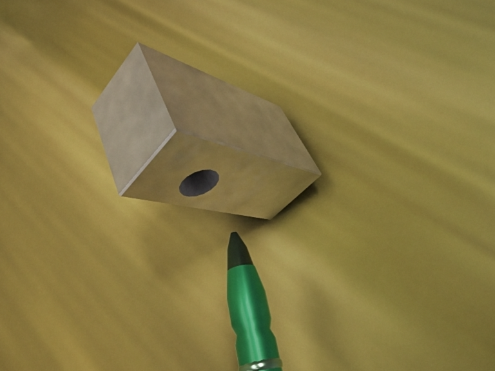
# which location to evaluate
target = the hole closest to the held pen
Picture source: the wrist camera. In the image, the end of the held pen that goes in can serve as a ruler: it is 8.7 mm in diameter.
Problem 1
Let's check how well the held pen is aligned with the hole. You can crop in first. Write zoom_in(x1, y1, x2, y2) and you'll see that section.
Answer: zoom_in(110, 100, 380, 370)
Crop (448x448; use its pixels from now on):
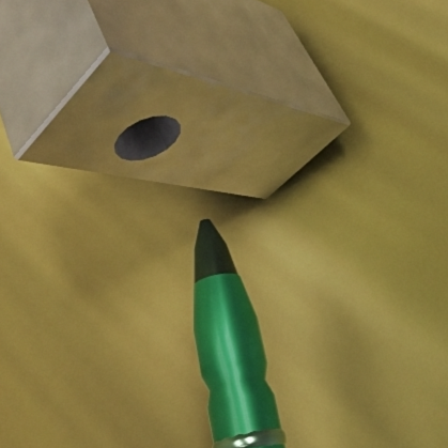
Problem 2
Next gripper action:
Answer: Tilt the held pen's back end 12° right and 4° towards the camera, pivoting on its leading end. Shift the held pen 3 mm left and 2 mm towards the camera. Then slide it straight in.
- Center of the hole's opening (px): (147, 138)
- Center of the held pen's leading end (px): (204, 221)
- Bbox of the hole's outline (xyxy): [114, 115, 180, 160]
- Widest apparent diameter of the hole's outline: 71 px
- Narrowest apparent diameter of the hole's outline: 39 px
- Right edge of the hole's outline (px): (180, 124)
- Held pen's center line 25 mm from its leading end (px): (240, 402)
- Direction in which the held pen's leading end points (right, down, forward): [-0.20, -0.87, 0.45]
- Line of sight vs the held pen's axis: 69°
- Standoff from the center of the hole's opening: 15 mm
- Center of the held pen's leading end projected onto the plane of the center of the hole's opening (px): (167, 138)
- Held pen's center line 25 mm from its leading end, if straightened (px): (279, 385)
